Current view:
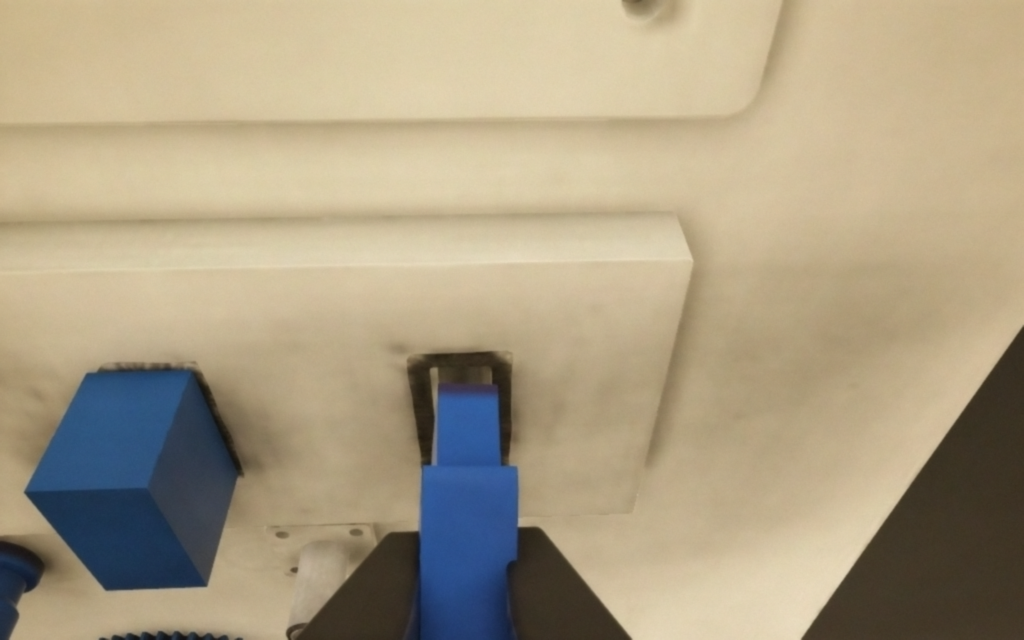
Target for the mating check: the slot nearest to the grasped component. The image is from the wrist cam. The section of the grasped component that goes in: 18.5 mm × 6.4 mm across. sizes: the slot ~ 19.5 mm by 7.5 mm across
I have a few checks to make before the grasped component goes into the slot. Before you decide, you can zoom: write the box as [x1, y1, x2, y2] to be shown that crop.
[280, 190, 730, 640]
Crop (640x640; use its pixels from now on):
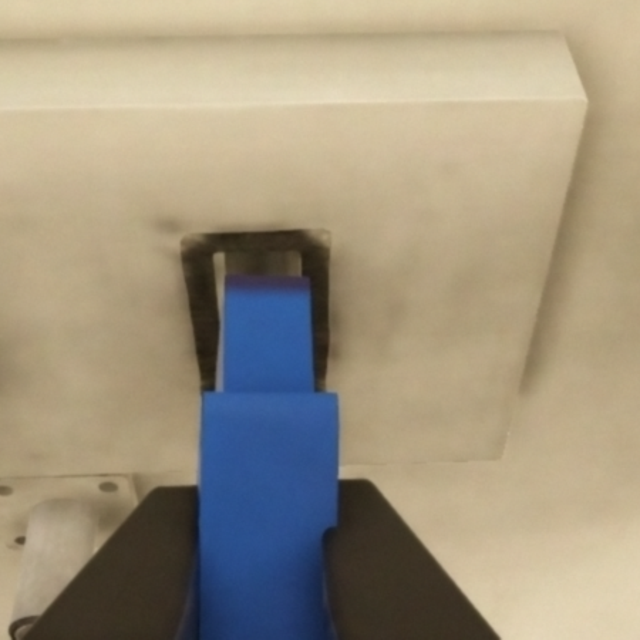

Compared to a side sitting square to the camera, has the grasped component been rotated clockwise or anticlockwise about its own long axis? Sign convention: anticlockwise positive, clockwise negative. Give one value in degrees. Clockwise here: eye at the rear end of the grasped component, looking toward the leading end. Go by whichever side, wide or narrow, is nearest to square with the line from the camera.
-4.3

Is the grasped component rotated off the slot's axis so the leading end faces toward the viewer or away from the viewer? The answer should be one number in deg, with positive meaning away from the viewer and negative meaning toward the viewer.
-12.4

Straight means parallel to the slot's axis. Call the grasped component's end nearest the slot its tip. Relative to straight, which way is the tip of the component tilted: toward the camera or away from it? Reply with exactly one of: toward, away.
toward

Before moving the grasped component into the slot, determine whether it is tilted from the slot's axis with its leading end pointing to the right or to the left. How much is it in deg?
Left, 0.6°

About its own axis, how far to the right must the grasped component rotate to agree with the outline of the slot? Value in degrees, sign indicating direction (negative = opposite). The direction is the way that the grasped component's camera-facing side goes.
-6.2

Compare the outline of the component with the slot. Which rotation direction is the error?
Clockwise

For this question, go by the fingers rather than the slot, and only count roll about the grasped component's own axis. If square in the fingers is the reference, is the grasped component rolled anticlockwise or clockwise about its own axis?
Clockwise

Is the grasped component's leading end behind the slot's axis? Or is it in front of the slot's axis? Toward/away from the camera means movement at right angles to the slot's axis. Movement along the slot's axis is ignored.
In front

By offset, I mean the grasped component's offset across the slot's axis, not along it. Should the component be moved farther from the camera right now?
Yes
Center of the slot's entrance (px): (260, 325)
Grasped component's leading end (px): (258, 329)
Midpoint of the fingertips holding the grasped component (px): (276, 512)
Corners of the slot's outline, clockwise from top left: (210, 252), (302, 249), (303, 387), (224, 390)
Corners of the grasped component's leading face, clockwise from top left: (224, 274), (309, 276), (286, 375), (215, 374)
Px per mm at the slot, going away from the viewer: 7.1
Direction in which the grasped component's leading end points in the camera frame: [-0.05, -0.83, 0.56]
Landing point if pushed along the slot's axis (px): (259, 291)
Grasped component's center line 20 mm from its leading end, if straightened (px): (257, 561)
